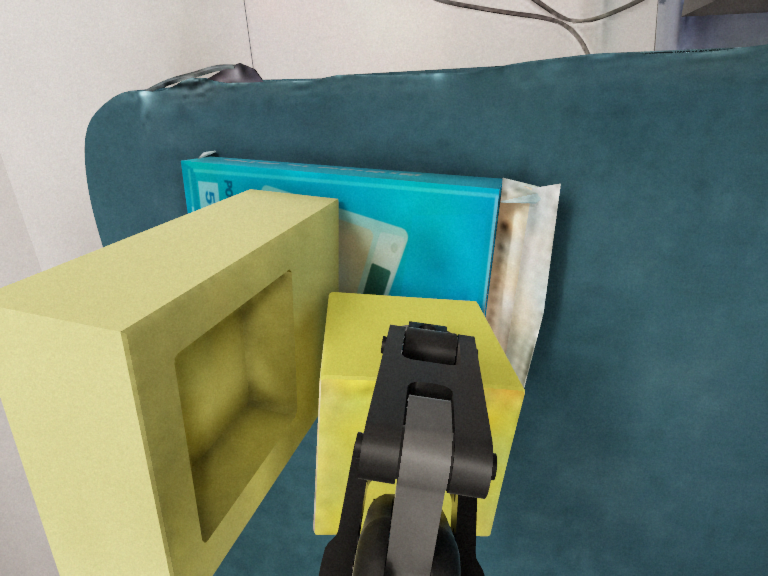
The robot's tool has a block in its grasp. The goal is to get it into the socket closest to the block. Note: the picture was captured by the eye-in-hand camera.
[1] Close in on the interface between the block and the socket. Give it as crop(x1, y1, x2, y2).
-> crop(50, 106, 520, 576)
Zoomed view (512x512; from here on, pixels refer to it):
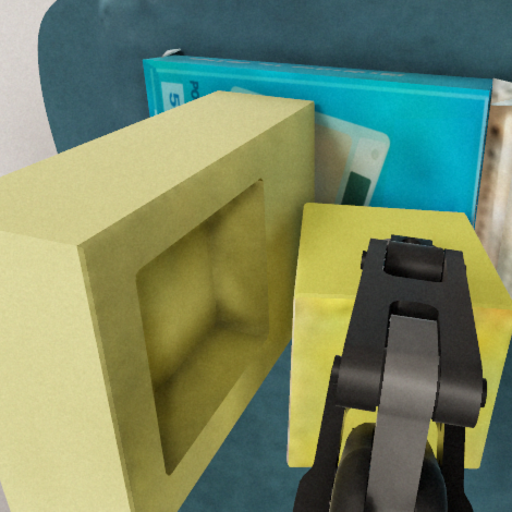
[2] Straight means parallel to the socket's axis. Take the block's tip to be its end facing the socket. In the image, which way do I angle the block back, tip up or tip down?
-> Tip up
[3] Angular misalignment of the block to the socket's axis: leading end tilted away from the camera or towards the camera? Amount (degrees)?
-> 18° towards
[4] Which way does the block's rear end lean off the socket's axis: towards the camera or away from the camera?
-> Away
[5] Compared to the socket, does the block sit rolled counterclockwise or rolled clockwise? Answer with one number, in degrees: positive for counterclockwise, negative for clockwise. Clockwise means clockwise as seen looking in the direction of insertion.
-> -1
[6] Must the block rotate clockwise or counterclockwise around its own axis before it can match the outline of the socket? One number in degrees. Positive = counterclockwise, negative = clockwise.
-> 1
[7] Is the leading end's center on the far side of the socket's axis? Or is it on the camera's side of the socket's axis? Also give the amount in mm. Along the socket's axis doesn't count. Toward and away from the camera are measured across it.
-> 32 mm to the far side
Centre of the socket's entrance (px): (219,313)
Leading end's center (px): (293,323)
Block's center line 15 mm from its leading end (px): (332,324)
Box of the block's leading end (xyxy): [284, 200, 301, 468]
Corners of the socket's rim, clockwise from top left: (134,273), (263,174), (269,337), (166,479)
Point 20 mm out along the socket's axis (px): (273,325)
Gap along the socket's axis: 16 mm
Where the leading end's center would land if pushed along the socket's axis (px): (256,315)
